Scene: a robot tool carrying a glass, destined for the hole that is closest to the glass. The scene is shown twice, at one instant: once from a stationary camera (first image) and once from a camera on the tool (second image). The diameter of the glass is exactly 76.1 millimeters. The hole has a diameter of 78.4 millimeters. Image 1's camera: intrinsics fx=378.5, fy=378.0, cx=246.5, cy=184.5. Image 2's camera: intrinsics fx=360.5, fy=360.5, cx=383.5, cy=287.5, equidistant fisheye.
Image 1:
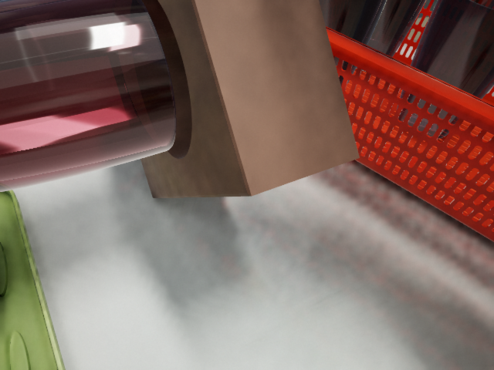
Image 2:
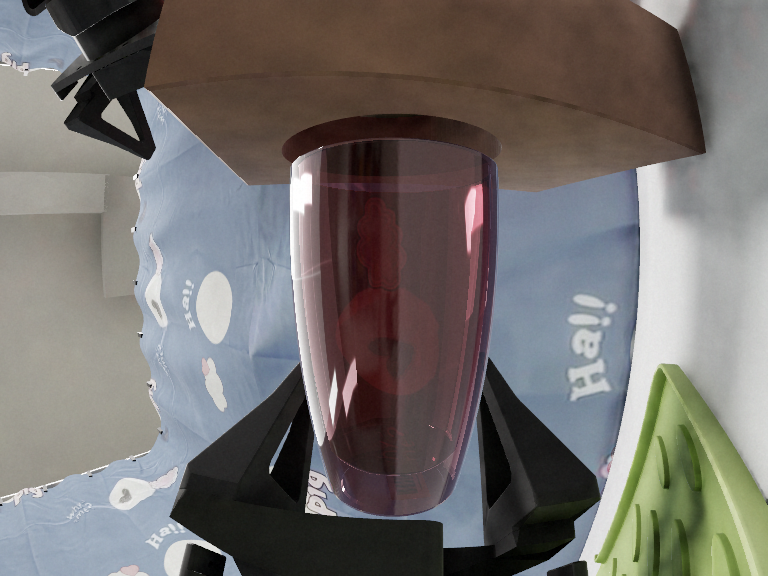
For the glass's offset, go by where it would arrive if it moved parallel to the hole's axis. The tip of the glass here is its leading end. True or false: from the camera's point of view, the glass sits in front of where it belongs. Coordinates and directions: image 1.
False
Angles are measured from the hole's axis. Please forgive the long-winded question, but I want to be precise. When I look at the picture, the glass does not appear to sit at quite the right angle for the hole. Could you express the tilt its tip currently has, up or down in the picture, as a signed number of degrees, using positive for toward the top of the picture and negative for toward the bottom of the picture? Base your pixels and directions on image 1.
+1.8°
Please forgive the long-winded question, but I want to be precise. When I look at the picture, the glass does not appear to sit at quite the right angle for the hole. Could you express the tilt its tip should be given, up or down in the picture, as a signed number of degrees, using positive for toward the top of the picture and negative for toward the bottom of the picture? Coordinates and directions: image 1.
-1.8°
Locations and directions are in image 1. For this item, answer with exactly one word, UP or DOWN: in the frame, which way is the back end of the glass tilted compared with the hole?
DOWN
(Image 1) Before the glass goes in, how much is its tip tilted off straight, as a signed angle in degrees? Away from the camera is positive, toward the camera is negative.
+1.7°
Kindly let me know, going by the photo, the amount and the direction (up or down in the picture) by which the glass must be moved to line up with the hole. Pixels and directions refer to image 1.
Down, 4 mm
